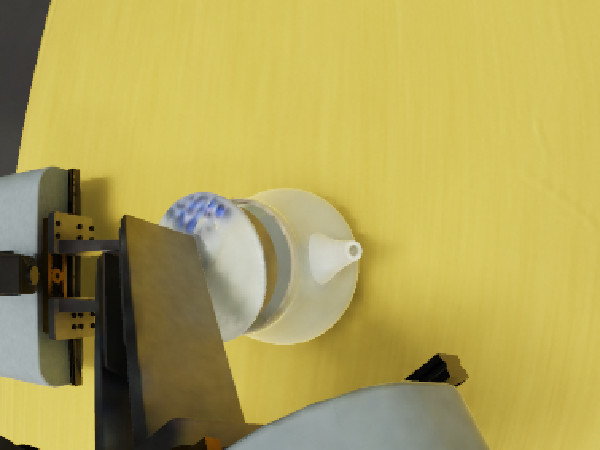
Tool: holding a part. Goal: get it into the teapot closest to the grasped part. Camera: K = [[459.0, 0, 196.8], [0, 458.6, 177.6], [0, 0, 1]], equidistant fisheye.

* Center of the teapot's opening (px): [232, 266]
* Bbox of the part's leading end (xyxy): [185, 204, 278, 323]
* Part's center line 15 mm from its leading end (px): [204, 268]
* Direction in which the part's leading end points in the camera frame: [0.69, 0.03, 0.73]
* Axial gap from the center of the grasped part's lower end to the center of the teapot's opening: 7.5 mm
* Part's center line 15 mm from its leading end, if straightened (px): [207, 264]
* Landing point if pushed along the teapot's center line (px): [237, 264]
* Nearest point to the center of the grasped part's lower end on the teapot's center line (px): [222, 266]

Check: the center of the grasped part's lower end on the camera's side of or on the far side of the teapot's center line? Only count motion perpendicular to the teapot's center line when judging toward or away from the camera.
Camera's side

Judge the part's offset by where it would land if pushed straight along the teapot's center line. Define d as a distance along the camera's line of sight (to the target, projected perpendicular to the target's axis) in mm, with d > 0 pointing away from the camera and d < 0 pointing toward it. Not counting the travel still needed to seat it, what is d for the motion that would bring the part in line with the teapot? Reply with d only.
2.6

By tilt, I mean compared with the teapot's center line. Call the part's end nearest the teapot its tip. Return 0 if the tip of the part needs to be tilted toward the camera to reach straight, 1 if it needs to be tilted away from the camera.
1

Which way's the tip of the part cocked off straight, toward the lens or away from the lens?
Toward

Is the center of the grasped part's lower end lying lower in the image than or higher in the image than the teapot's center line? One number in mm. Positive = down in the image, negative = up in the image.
-0.7

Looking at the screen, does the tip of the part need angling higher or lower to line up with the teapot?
Lower

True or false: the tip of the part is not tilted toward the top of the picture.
False
